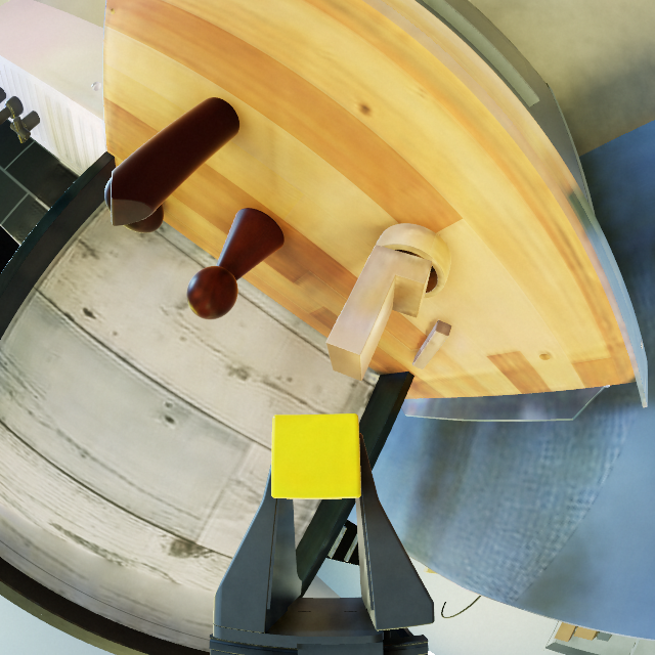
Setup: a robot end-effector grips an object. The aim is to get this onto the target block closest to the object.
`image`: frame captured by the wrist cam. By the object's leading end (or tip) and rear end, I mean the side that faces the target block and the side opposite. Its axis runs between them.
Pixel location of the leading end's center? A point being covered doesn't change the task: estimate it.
(320, 426)

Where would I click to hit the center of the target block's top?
(345, 364)

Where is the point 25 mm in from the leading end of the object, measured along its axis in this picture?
(321, 485)

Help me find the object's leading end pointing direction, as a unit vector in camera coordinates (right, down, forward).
[-0.02, -0.90, 0.43]

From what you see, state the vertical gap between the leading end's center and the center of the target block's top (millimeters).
28.4 mm

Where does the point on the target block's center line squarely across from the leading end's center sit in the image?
(317, 423)

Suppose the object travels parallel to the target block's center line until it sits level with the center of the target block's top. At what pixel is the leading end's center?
(347, 368)

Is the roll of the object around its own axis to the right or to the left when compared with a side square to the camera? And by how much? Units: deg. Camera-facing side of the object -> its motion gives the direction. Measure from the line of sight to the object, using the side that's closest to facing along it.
Left, 4°

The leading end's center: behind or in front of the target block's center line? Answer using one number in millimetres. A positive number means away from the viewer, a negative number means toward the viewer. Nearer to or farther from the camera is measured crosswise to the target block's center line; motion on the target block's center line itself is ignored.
4.2

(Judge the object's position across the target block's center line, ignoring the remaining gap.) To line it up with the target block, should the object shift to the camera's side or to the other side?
the camera's side

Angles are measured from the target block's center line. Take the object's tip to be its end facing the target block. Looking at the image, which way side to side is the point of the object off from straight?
Left

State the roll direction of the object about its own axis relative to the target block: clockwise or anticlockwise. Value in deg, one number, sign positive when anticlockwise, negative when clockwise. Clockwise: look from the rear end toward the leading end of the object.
-5

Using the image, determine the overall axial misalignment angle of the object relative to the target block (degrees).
26°
